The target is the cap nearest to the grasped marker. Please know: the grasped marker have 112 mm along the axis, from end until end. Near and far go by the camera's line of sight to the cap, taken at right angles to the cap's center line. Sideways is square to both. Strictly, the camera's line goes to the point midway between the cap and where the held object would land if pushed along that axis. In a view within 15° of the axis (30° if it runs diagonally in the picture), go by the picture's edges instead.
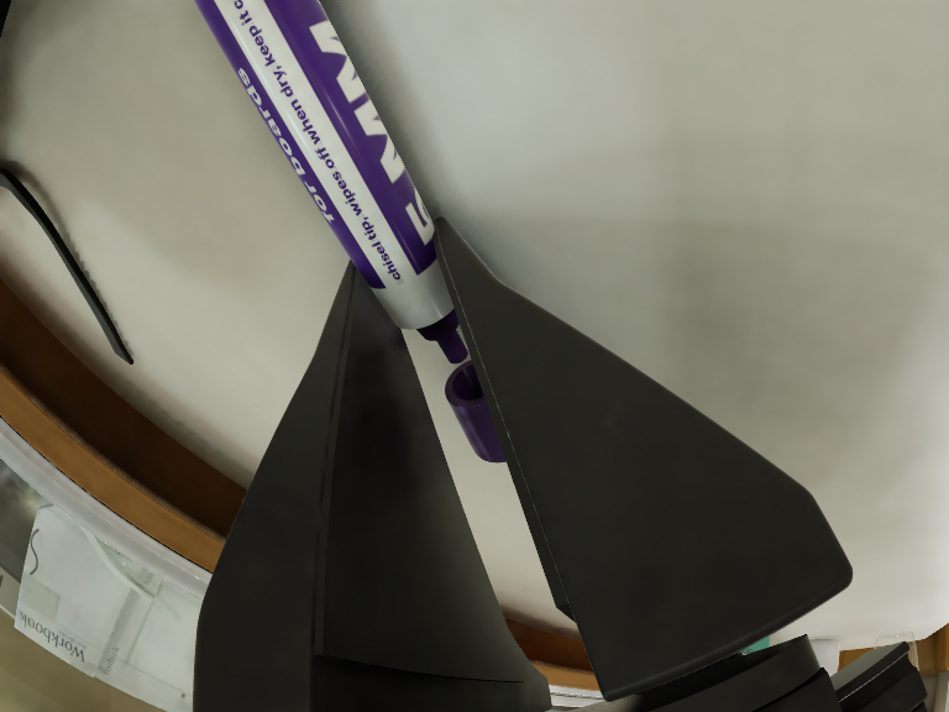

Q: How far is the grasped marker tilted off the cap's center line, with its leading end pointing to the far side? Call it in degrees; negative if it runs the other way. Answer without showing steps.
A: 1.5
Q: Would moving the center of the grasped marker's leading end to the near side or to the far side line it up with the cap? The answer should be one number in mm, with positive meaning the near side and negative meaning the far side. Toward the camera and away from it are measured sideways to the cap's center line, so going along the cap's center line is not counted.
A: 3.2
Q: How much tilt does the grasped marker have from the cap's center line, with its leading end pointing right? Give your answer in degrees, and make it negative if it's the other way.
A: 0.9
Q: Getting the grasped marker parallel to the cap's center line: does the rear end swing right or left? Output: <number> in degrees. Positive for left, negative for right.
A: -0.9
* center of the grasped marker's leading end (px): (461, 361)
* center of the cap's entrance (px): (474, 381)
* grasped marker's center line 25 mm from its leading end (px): (414, 280)
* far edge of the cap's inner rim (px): (466, 367)
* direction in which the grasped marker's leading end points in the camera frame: [0.35, 0.64, 0.68]
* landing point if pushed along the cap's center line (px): (468, 373)
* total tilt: 1.7°
